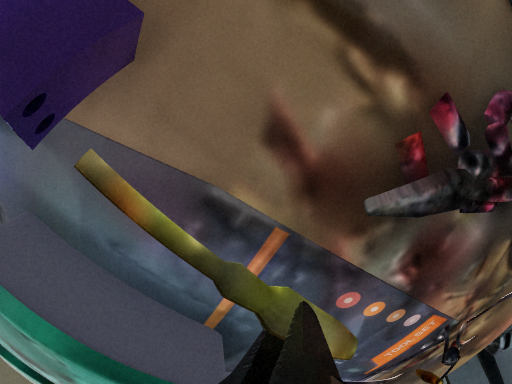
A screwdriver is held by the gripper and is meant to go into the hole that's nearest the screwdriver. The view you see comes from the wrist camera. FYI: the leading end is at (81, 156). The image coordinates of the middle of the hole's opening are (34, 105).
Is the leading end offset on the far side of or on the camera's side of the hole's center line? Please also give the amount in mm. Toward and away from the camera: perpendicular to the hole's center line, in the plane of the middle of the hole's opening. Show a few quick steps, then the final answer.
Leading end at (81, 156), hole at (34, 105)
Gap along the axis ≈ 20.4 mm
Pushed straight in, it lands at (37, 108)
Its miss has a component of 3.8 px away from the camera
Scale that way ≈ 1.92 px/mm
Offset = 3.8 / 1.92 = 2.0 mm
So: 2.0 mm to the far side
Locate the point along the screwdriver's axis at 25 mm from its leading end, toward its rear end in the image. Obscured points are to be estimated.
(153, 222)
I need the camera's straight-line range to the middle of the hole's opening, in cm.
7.2 cm
